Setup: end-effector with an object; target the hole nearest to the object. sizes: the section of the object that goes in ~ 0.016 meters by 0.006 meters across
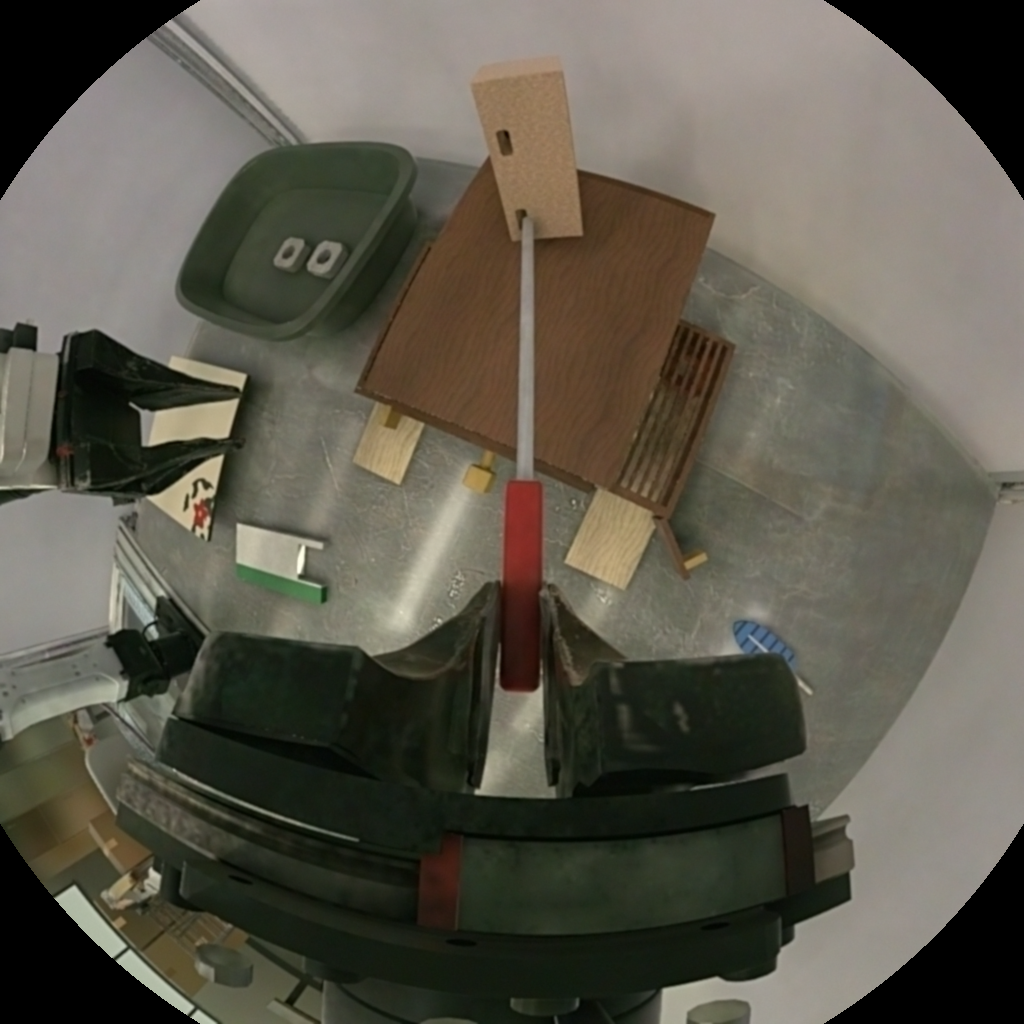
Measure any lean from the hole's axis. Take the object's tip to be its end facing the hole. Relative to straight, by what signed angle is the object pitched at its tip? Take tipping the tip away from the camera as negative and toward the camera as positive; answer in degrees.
+1.5°

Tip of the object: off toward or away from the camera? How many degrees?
Toward, 1.5°

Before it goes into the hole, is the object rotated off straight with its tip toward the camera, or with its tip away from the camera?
It's rotated with its tip toward the camera.

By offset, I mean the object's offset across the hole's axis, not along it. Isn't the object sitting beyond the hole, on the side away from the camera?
Yes

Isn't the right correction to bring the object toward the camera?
Yes

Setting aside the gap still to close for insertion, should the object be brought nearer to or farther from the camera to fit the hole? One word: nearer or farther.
nearer

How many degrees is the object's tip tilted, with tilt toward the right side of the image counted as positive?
-1.6°

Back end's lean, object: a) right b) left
a

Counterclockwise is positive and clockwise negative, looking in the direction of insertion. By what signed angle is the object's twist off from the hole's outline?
-8.9°

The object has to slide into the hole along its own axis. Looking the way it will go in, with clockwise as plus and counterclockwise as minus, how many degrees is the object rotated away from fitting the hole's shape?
+8.9°

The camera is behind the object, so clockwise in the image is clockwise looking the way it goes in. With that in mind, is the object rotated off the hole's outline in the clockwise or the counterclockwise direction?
It's rotated off in the clockwise direction.

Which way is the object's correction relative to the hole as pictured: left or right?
Left
